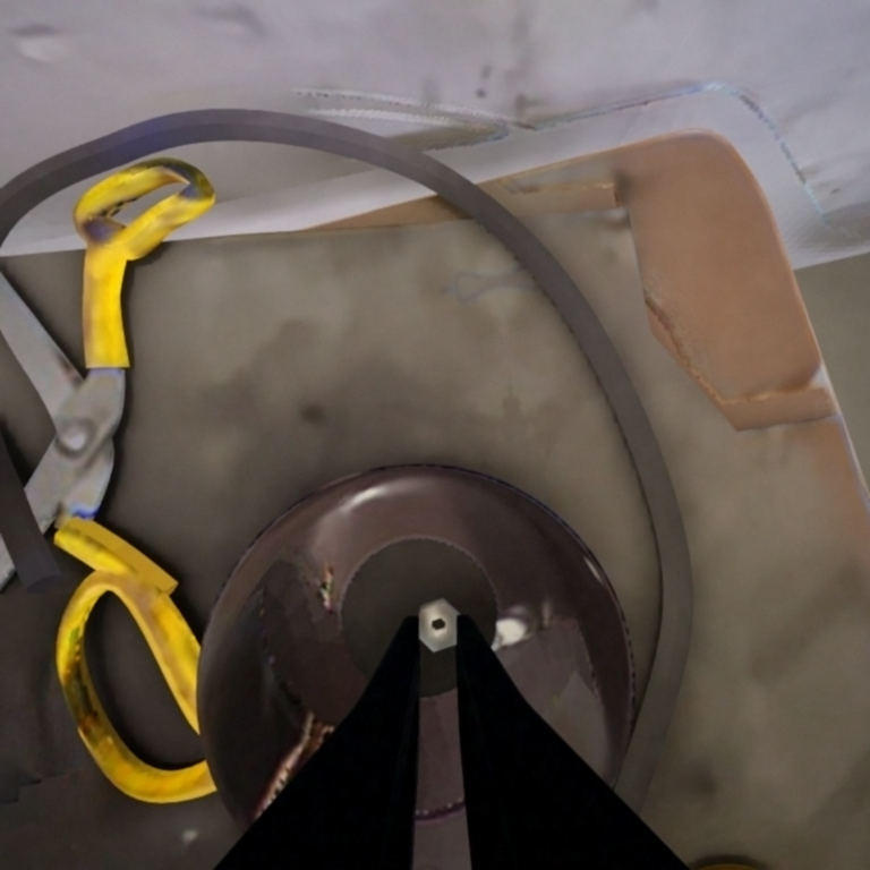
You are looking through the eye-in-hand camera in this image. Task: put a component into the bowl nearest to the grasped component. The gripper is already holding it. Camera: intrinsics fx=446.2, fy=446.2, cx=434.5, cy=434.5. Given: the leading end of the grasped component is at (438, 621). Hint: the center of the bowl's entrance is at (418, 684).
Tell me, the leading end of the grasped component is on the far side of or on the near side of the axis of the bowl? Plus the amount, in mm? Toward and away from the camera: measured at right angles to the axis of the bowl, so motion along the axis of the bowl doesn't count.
near side, 15 mm

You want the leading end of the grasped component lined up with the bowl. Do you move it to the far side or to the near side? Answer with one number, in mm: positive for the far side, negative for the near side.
15

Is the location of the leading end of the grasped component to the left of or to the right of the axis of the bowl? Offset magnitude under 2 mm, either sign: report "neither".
right

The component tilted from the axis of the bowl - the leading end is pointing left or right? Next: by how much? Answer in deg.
0 deg
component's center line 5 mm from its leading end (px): (438, 627)
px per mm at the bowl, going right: 4.2
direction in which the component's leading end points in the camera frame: [-0.02, 0.12, 0.99]
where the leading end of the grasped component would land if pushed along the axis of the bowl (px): (437, 618)
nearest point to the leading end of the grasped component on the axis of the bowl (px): (418, 688)
